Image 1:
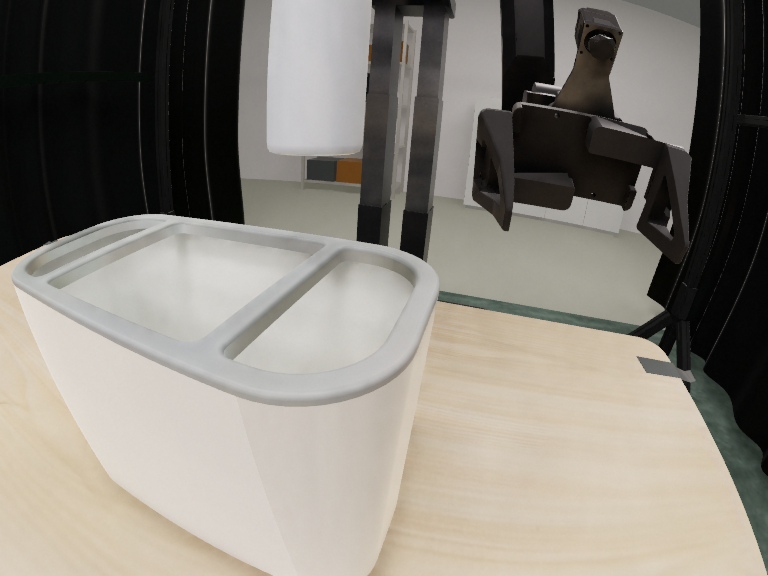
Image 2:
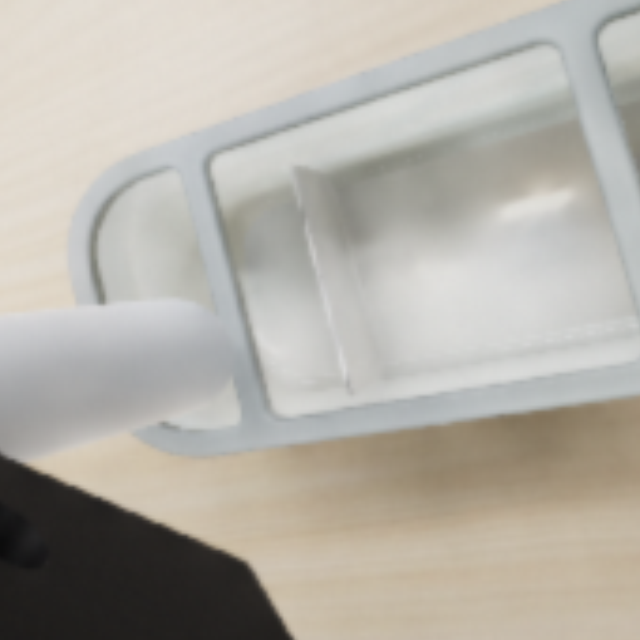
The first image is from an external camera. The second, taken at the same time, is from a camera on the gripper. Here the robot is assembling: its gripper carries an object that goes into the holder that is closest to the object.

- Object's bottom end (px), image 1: (314, 151)
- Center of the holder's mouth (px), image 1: (347, 294)
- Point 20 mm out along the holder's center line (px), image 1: (350, 212)
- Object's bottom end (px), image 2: (178, 355)
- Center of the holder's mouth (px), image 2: (154, 307)
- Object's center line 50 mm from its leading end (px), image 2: (74, 375)
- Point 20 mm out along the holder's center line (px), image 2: (120, 311)
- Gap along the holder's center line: 31.6 mm
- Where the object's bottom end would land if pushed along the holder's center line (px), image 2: (229, 344)
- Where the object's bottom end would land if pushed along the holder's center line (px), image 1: (312, 264)
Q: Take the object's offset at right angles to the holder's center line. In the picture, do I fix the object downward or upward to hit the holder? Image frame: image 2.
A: Fix it upward in the picture.
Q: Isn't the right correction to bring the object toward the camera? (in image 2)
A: No
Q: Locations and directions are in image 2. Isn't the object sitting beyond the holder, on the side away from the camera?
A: No
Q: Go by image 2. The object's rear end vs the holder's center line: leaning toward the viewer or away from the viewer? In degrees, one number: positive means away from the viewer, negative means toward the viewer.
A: 0
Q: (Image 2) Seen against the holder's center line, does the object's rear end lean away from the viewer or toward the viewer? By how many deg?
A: 0°
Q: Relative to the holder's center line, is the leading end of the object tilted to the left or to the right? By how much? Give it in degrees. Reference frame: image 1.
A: Right, 1°
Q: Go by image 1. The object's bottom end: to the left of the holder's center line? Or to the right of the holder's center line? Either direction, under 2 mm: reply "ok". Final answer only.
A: Left
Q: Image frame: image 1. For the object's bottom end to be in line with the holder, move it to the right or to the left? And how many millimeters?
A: Right, 8.9 mm
